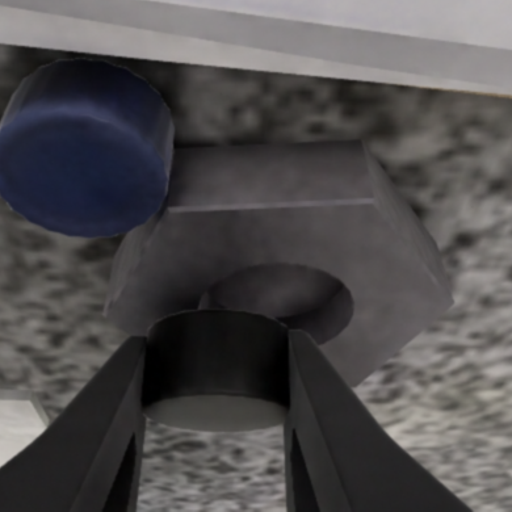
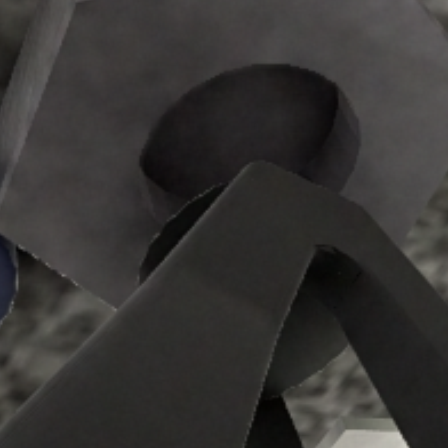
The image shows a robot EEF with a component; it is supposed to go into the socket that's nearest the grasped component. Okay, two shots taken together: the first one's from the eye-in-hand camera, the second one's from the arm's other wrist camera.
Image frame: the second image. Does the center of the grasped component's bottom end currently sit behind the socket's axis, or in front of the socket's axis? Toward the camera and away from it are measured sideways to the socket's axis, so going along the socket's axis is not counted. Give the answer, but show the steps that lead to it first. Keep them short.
The second image: leading end at (233, 245), socket at (252, 161)
The first image: leading end at (219, 334), socket at (275, 312)
Let g be the gap along the axis, d the offset away from the second image's camera, and s the offset to the right in the second image
s ≈ -5.4 mm
In the second image it looks 8.3 mm out along the axis: 0.68 g + 0.73 d + 0.03 s = 8.3
In the first image it looks -9.7 mm across the axis (right is positive): -0.79 d + 0.62 s = -9.7
Solving: g = 3.8 mm, d = 8.0 mm
Answer: Behind
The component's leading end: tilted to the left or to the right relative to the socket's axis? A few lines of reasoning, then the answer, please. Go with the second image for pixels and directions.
Leading end at (233, 245)
10 mm back along its center line: (272, 314)
If it were straight, that would be at (255, 313)
The difference has a component of 15.2 px to the right
At about 9.27 px/mm, that's 15.2 / 9.27 = 1.6 mm
Its rear end leans asin(1.6 / 10) = 9° that way, so its leading end points to the left
Answer: Left
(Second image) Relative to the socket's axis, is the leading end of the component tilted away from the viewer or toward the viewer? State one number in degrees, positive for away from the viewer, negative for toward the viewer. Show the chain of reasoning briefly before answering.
Leading end at (233, 245)
10 mm back along its center line: (272, 314)
If it were straight, that would be at (255, 313)
The difference has a component of 9.5 px away from the viewer
At about 5.98 px/mm, that's 9.5 / 5.98 = 1.6 mm
Its rear end leans asin(1.6 / 10) = 9° that way, so its leading end points toward the viewer
Answer: -9
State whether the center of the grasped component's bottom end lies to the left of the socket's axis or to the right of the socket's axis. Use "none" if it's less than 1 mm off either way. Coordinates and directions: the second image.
Left
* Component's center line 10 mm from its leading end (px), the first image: (217, 395)
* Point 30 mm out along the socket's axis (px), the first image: (284, 497)
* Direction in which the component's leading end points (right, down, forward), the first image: [0.02, -0.80, 0.60]
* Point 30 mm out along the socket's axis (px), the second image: (338, 381)
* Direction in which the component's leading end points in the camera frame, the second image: [-0.42, -0.57, 0.71]
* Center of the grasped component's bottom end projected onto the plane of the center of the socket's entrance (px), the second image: (226, 224)
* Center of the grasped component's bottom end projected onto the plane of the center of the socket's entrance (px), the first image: (220, 316)
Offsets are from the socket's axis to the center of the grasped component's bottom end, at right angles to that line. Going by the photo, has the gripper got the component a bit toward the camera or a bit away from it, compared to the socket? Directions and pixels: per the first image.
A bit away from the camera, 1.3 mm.
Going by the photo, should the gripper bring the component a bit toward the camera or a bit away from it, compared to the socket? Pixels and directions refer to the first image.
A bit toward the camera, 1.3 mm.
